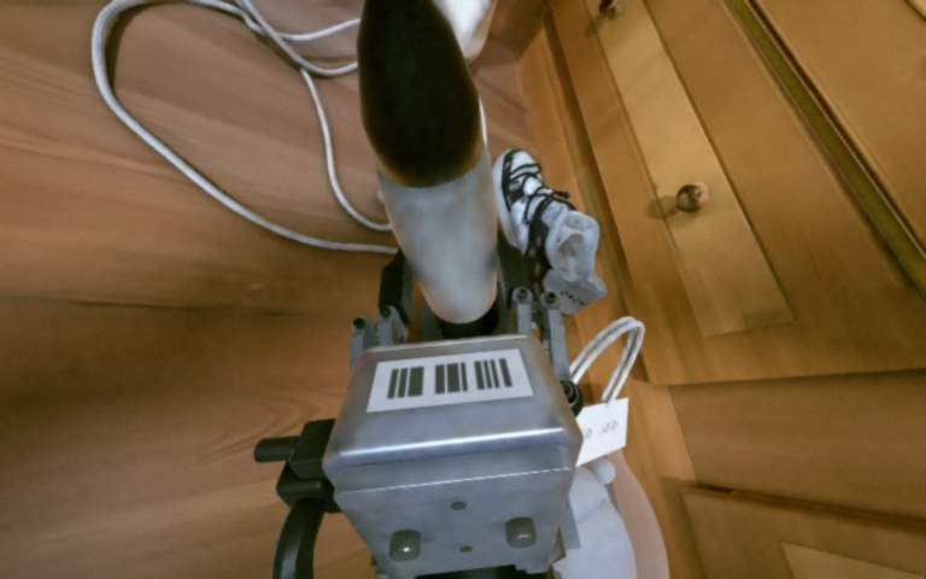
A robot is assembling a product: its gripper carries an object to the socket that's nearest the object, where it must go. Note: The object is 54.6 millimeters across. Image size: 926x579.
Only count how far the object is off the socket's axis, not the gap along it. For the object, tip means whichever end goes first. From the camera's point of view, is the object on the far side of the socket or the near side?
The far side

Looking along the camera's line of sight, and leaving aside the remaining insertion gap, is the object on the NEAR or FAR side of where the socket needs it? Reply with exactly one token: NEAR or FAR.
FAR
